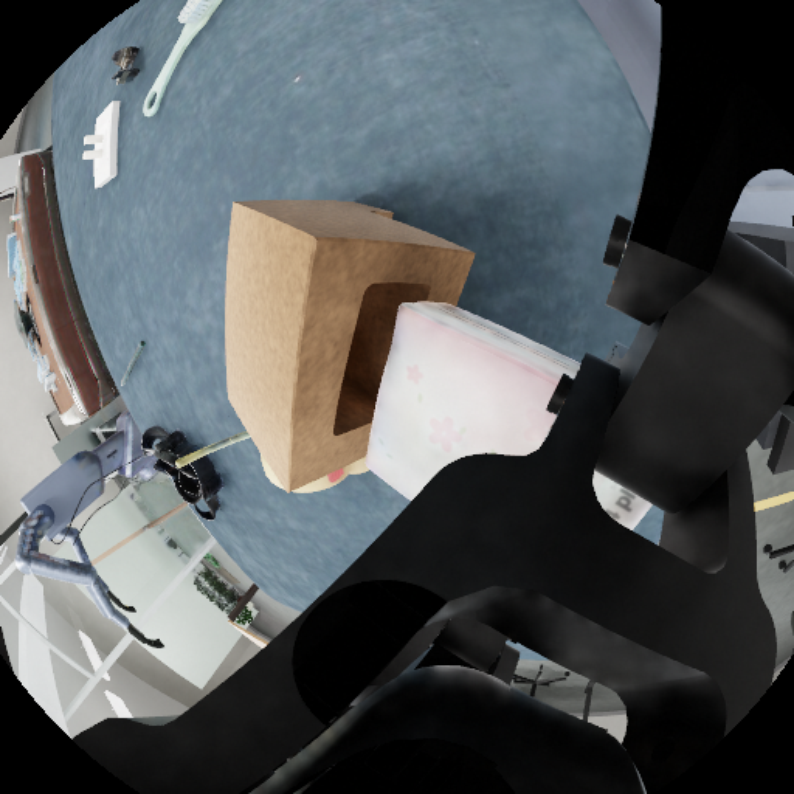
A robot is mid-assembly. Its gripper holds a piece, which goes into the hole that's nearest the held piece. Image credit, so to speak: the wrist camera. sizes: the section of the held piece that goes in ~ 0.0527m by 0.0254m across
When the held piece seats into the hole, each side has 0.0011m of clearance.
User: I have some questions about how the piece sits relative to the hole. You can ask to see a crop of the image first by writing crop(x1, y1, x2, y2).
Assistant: crop(240, 210, 680, 650)
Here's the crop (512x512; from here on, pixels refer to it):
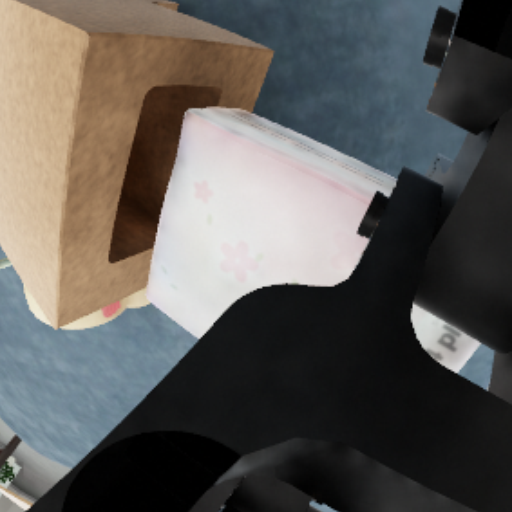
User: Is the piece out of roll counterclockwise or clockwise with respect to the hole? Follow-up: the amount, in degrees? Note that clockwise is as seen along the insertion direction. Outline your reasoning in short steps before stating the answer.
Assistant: Across its leading end, its midline runs from (166, 279) to (212, 104)
Matched to the hole, that would run from (169, 277) to (208, 105)
So it's rolled about 4° clockwise
Answer: 4° clockwise
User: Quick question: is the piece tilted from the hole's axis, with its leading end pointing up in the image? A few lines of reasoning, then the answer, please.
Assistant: Leading end at (186, 202)
50 mm back along its center line: (363, 305)
If it were straight, that would be at (343, 334)
The difference has a component of 35.3 px up in the image
At about 4.66 px/mm, that's 35.3 / 4.66 = 7.6 mm
Its tail end leans asin(7.6 / 50) = 9° that way, so its leading end points down in the image
Answer: No
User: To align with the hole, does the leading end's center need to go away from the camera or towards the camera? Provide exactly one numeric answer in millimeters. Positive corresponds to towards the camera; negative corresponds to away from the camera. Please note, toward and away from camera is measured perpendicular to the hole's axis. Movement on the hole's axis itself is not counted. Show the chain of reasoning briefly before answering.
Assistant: Leading end at (186, 202), hole at (161, 179)
Gap along the axis ≈ 10.4 mm
Pushed straight in, it lands at (160, 180)
Its miss has a component of 0.1 px towards the camera
Scale that way ≈ 2.11 px/mm
Offset = 0.1 / 2.11 = 0.0 mm
Answer: 0.0
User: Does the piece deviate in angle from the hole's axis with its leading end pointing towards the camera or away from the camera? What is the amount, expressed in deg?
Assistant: 1° towards
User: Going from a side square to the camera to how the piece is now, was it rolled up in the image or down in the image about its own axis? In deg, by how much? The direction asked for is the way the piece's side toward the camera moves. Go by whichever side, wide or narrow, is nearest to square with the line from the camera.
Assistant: 30° down
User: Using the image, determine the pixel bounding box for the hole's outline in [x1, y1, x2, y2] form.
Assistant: [105, 84, 224, 267]
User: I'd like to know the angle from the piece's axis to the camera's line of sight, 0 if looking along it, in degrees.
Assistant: 62
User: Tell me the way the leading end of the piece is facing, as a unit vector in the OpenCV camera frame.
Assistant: [-0.76, -0.46, 0.45]
